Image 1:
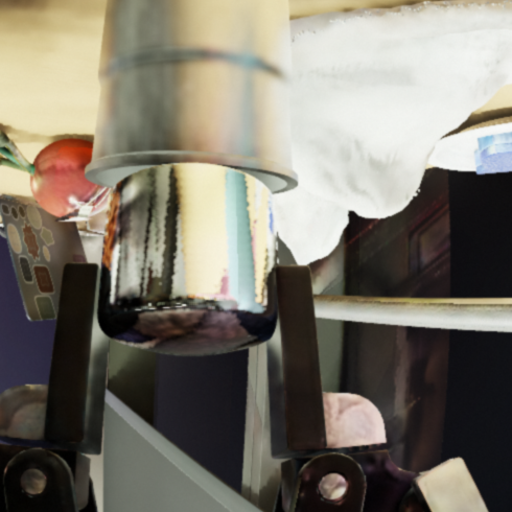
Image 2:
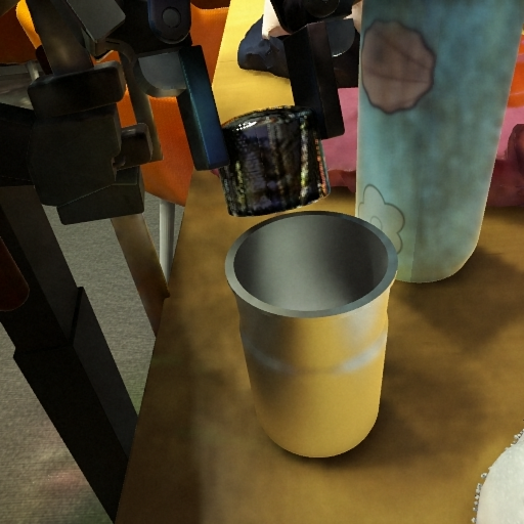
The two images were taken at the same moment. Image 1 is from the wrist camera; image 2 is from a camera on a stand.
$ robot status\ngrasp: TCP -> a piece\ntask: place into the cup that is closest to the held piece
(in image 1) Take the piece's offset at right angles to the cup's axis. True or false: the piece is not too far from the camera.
True
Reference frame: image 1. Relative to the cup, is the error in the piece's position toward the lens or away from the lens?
Toward the lens
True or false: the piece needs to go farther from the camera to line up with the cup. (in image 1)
True
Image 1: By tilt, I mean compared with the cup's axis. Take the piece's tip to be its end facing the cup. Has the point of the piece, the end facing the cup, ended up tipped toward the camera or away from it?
Away from it
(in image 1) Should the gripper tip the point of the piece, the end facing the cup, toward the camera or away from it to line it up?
Toward the camera
